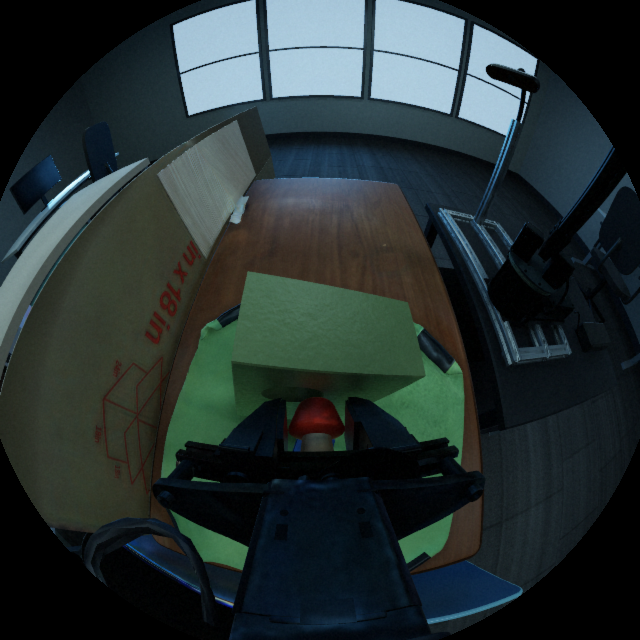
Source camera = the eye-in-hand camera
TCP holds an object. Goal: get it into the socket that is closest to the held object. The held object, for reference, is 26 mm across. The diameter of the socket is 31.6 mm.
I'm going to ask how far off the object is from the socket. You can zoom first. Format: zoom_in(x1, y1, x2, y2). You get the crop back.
zoom_in(230, 370, 420, 560)
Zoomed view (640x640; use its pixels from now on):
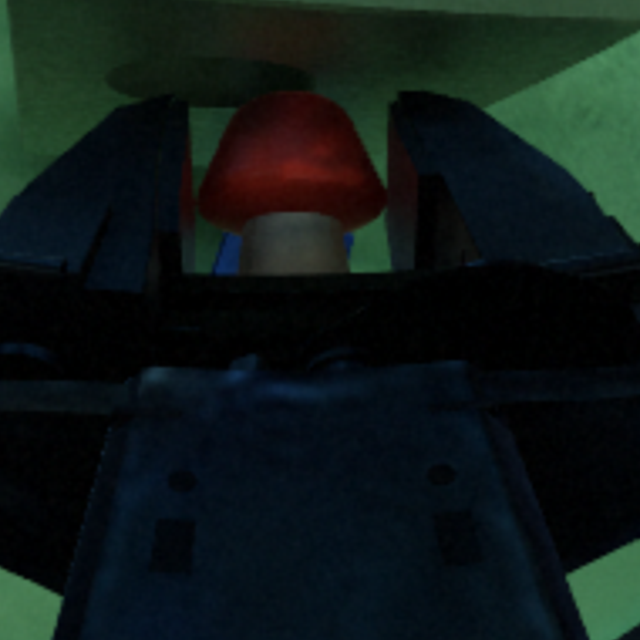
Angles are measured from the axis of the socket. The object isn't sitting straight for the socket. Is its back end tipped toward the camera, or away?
Toward
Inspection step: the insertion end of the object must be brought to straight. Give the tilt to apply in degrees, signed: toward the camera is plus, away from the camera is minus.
15°
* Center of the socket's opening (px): (210, 85)
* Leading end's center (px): (289, 106)
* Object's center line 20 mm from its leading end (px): (292, 234)
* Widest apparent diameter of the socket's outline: 214 px
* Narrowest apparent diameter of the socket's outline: 51 px
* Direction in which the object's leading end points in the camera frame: [-0.03, -0.68, 0.73]
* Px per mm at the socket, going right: 6.7
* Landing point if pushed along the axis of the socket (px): (288, 84)
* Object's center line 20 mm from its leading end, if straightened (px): (292, 240)
